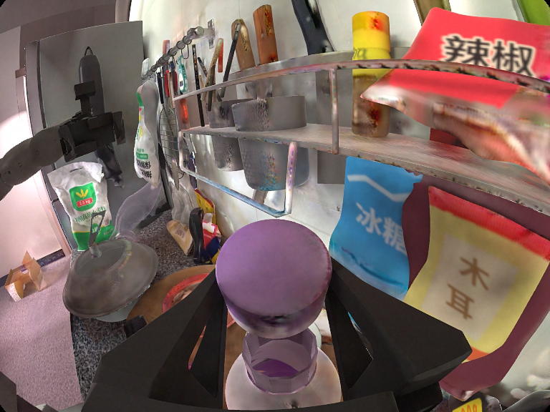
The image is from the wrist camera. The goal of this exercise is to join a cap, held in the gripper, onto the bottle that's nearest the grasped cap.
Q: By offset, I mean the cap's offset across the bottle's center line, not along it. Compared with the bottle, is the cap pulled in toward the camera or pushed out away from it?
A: Pushed out

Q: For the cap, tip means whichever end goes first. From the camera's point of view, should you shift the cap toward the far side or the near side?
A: The near side

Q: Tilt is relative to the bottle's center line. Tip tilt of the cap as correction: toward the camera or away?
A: As correction, the tip should be tilted 17.9° toward the camera.

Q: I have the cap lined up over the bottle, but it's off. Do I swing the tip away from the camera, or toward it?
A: Toward the camera.

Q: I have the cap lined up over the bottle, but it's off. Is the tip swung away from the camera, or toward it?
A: Away from the camera.
